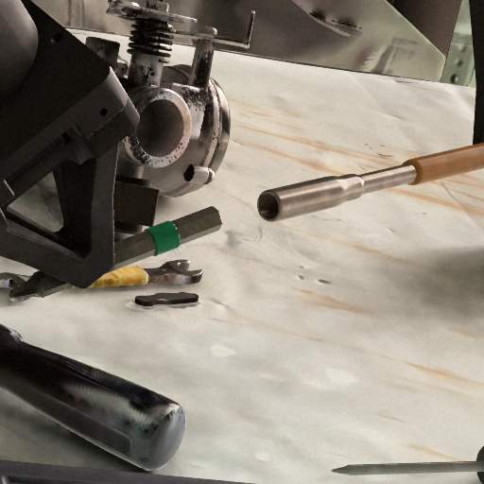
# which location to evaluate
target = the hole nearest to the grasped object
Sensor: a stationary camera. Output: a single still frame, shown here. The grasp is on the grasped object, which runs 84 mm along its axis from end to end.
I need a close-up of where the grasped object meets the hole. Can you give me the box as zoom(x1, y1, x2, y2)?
zoom(110, 150, 300, 340)
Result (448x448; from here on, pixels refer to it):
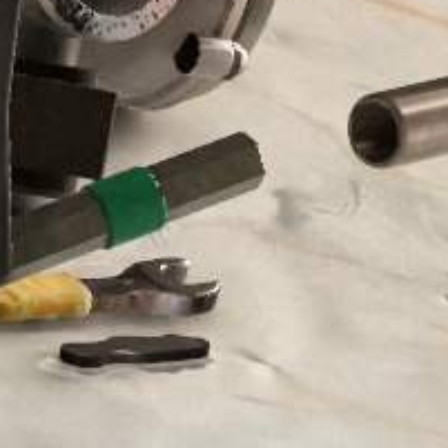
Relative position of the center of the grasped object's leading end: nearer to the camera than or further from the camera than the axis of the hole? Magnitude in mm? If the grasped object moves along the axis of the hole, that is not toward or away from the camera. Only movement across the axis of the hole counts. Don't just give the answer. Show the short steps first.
Leading end at (253, 158), hole at (374, 132)
Gap along the axis ≈ 31.5 mm
Pushed straight in, it lands at (387, 125)
Its miss has a component of 14.2 px nearer to the camera
Scale that way ≈ 4.7 px/mm
Offset = 14.2 / 4.7 = 3.0 mm
Answer: 3.0 mm nearer
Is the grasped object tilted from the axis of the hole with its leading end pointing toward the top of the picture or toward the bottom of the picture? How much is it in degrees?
7 degrees up
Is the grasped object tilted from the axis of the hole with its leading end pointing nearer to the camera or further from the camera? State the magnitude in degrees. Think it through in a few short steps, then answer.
Leading end at (253, 158)
30 mm back along its center line: (84, 222)
If it were straight, that would be at (117, 190)
The difference has a component of 50.1 px further from the camera
At about 4.7 px/mm, that's 50.1 / 4.7 = 10.7 mm
Its back end leans asin(10.7 / 30) = 21° that way, so its leading end points nearer to the camera
Answer: 21 degrees nearer
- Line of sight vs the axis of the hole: 42 degrees
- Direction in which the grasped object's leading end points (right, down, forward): [0.84, -0.33, 0.43]
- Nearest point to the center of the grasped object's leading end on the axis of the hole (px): (240, 164)
